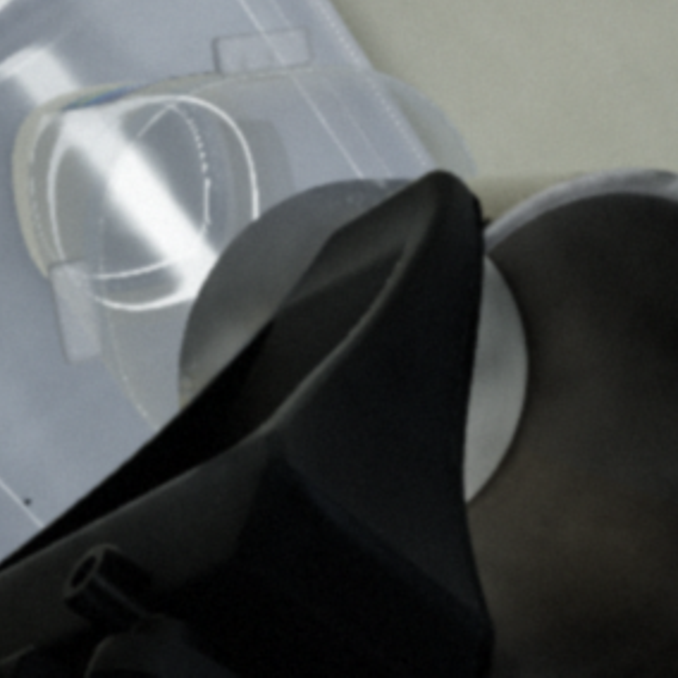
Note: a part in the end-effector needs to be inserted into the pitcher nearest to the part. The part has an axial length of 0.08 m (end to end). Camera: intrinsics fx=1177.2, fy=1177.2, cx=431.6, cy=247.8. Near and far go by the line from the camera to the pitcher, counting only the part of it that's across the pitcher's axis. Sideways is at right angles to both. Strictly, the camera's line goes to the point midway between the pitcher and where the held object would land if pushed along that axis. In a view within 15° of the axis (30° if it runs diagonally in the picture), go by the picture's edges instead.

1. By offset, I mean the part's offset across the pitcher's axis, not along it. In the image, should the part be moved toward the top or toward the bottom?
Top

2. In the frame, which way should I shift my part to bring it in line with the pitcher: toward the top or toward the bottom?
top

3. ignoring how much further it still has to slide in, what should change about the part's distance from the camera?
make it closer

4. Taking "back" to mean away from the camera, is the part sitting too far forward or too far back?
too far back

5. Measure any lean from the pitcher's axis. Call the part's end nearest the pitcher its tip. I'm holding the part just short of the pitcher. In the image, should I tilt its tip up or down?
Up

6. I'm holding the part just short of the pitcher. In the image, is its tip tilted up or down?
Down
